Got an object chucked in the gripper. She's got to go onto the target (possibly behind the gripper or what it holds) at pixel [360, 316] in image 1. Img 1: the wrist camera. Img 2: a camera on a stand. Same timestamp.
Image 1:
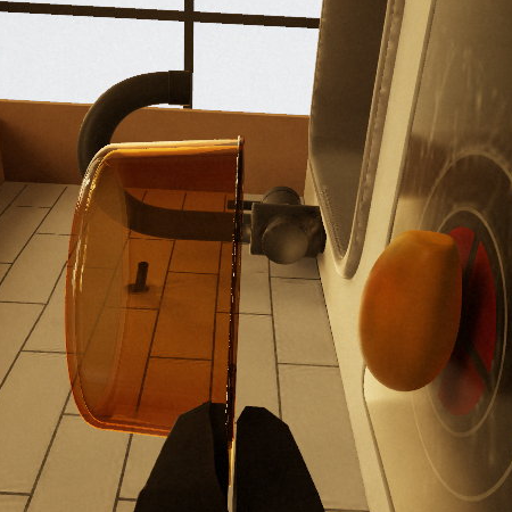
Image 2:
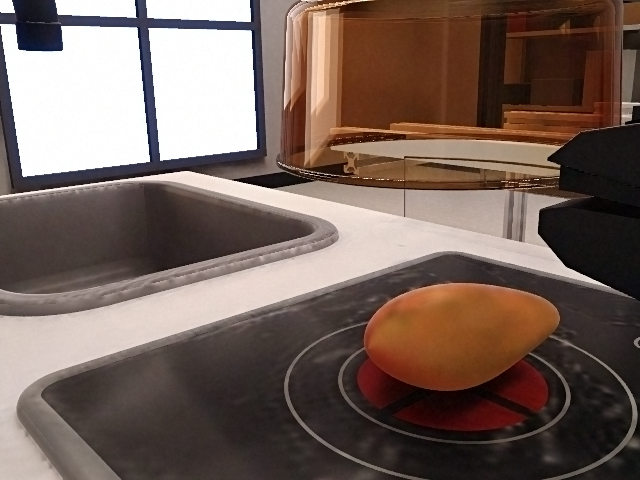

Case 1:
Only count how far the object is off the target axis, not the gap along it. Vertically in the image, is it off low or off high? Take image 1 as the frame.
High

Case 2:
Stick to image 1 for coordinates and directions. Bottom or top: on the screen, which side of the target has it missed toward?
top

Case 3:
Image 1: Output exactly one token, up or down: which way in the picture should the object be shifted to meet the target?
down

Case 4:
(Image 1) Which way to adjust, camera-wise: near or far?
Near.
